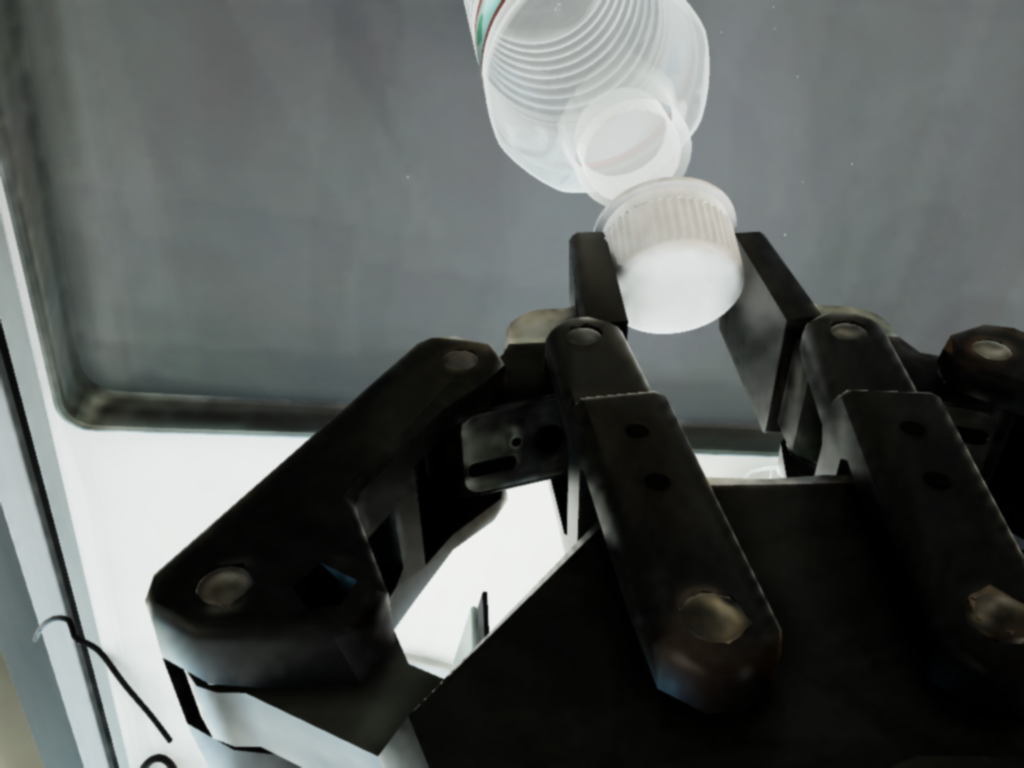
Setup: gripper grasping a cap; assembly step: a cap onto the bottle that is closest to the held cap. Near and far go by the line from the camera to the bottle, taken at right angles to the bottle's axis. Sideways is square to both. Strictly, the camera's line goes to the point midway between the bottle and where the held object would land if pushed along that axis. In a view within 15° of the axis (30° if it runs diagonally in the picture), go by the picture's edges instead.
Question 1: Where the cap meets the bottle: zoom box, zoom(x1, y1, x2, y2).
zoom(500, 10, 830, 340)
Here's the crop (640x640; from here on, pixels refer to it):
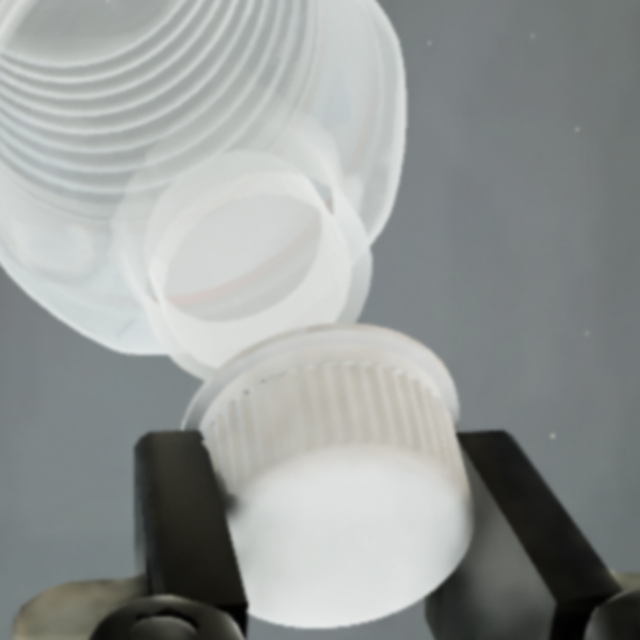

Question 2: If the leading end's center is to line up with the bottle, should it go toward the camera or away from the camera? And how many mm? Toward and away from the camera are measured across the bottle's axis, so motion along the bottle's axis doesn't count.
0.6 mm away

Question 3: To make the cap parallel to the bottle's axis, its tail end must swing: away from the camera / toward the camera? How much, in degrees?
12° toward

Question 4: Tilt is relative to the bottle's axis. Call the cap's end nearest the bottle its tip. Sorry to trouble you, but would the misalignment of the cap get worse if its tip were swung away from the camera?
No

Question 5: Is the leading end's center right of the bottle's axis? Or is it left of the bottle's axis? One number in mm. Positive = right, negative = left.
-0.5
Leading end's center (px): (317, 425)
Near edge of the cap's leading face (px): (267, 333)
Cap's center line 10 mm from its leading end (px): (331, 499)
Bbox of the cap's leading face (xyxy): [180, 319, 455, 518]
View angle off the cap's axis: 46°
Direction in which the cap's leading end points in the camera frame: [-0.03, -0.81, 0.58]

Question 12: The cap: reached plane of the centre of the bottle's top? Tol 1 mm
No
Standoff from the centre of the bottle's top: 33.2 mm
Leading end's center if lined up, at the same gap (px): (323, 427)
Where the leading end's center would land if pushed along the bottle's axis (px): (250, 285)
